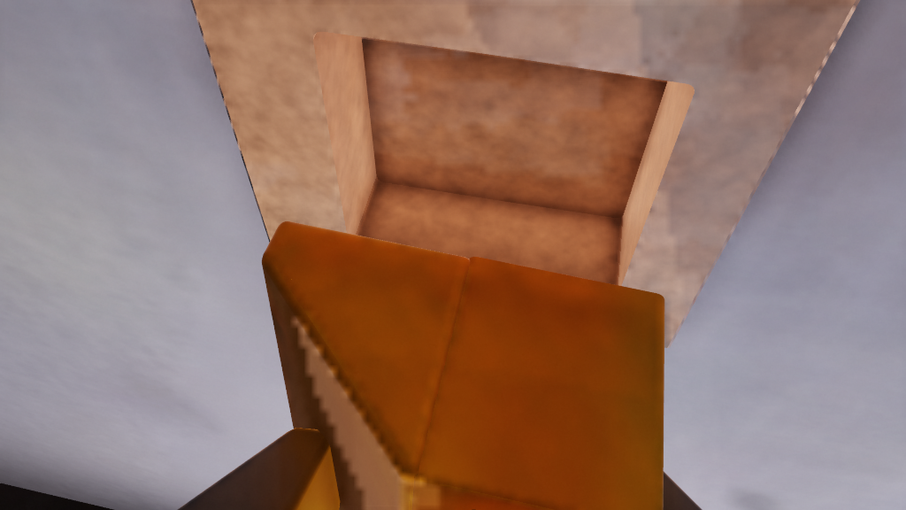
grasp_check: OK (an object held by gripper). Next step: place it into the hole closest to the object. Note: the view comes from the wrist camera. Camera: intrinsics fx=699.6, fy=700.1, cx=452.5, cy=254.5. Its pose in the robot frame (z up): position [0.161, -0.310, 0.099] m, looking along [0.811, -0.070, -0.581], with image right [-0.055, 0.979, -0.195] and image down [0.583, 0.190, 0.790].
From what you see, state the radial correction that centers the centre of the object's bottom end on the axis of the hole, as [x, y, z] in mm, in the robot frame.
[-1.9, -0.5, 0.0]
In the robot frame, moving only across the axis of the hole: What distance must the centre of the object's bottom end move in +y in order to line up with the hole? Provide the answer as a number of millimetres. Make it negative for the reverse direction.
-0.5
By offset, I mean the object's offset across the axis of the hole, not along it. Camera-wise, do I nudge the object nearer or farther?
nearer
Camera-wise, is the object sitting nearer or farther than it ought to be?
farther
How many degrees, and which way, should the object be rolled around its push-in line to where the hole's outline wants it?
2.2° counterclockwise.
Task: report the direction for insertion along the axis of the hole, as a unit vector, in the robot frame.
[0.00, 0.00, -1.00]
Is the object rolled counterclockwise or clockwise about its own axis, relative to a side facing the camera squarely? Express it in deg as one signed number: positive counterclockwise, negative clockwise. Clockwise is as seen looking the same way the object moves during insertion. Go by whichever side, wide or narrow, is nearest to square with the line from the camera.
3.2
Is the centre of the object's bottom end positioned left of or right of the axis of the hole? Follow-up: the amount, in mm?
0.6 mm right
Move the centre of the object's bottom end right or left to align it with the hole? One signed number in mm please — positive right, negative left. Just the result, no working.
-0.6
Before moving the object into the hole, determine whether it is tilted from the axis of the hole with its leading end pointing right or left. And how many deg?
1.1° right
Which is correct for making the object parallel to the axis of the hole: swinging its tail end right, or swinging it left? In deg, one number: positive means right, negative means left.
1.1
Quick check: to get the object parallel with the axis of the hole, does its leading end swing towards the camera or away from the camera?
towards
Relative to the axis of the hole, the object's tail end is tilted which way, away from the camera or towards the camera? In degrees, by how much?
6.5° towards
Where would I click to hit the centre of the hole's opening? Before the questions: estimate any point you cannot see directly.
(488, 187)
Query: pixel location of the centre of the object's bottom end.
(454, 363)
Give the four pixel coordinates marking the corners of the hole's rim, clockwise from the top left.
(311, 29), (697, 83), (615, 301), (350, 255)
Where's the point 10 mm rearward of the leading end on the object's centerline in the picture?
(431, 456)
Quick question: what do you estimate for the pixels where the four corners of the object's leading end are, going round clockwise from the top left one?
(280, 213), (668, 292), (581, 472), (309, 411)
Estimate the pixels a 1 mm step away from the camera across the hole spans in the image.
5.9
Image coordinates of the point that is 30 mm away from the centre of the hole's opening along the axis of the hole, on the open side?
(431, 438)
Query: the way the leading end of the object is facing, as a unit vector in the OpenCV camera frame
[0.20, -0.72, 0.67]
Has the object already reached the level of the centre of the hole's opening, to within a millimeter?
no
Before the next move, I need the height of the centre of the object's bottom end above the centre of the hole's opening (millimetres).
21.4
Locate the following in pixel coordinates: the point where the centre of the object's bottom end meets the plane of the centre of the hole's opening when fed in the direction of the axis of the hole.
(490, 199)
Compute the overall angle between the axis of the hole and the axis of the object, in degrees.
6.6
